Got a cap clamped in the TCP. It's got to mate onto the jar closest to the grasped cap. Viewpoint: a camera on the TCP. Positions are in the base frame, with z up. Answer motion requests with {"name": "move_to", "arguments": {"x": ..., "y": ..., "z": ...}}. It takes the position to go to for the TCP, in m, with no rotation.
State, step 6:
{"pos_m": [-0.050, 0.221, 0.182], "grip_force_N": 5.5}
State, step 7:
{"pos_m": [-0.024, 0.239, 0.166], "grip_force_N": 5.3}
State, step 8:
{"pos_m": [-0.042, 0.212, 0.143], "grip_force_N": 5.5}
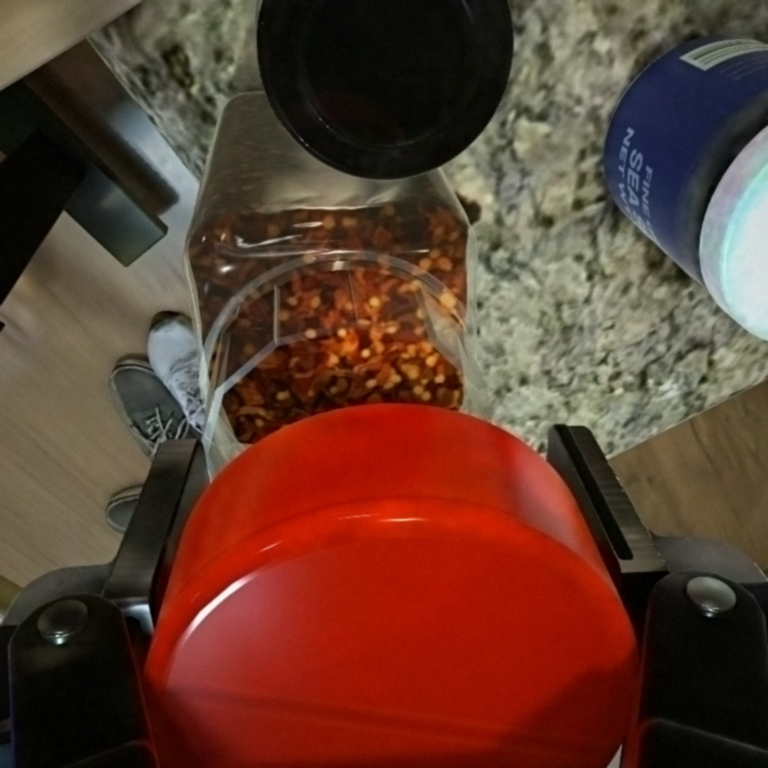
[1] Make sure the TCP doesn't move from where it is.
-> {"name": "move_to", "arguments": {"x": -0.042, "y": 0.212, "z": 0.143}}

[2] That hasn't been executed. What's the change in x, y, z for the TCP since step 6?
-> [0.008, -0.009, -0.039]

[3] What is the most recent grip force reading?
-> 5.5 N

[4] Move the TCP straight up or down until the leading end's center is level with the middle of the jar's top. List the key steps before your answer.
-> Now at [-0.042, 0.212, 0.143]
Move by [0.000, 0.000, -0.030]
x: -0.042 + 0.000 = -0.042
y: 0.212 + 0.000 = 0.212
z: 0.143 - 0.030 = 0.113
Final answer: {"name": "move_to", "arguments": {"x": -0.042, "y": 0.212, "z": 0.113}}
